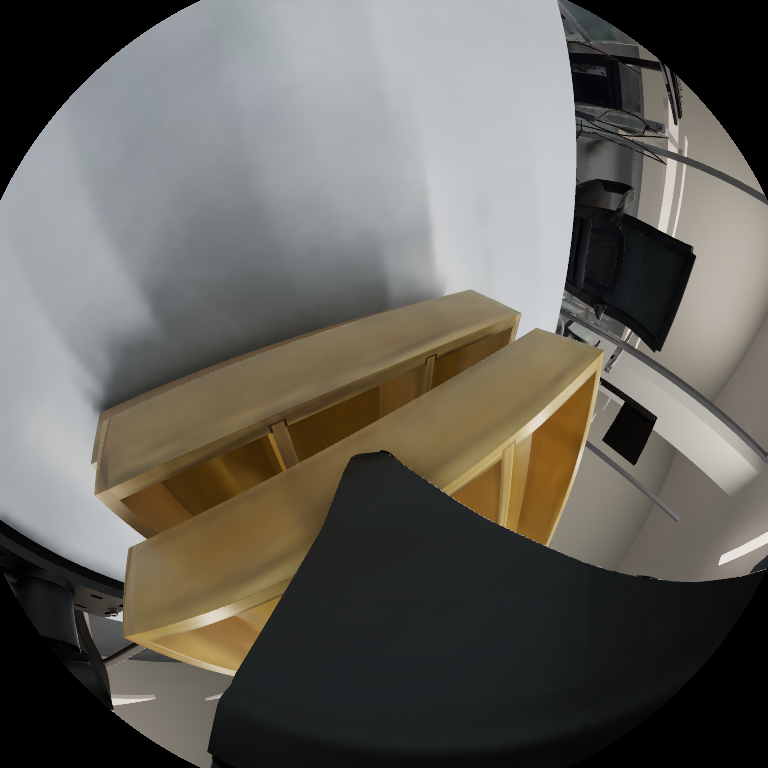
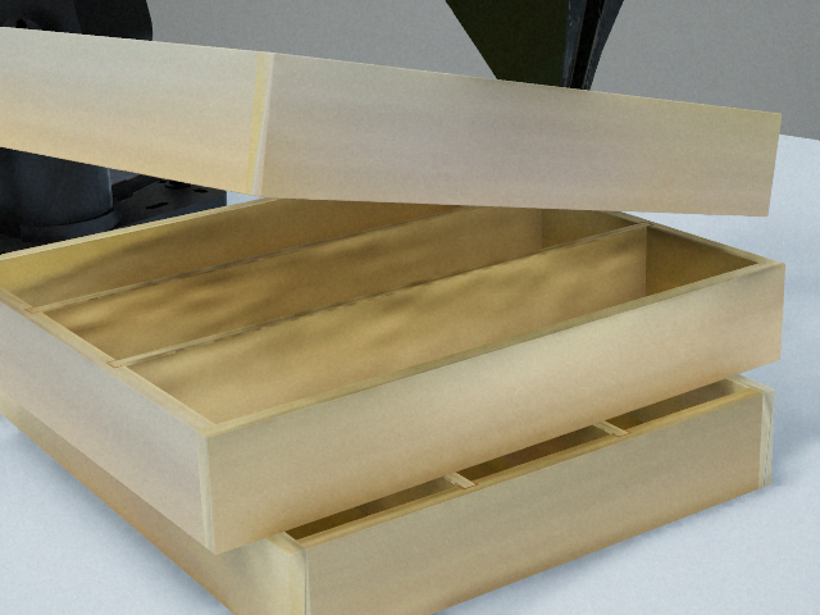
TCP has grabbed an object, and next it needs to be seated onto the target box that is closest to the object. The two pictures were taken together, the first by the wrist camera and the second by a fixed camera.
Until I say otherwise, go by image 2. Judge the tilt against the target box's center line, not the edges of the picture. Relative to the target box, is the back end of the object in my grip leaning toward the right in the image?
Yes
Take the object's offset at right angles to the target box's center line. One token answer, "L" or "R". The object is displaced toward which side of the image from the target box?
L
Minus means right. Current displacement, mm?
4.4 mm
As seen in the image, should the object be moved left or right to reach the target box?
Right
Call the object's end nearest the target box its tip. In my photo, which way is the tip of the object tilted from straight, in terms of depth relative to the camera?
Toward the camera
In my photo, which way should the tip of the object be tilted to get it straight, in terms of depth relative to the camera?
Away from the camera
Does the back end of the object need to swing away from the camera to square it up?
No
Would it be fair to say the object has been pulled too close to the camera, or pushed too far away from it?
pulled
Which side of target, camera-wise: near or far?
Near.
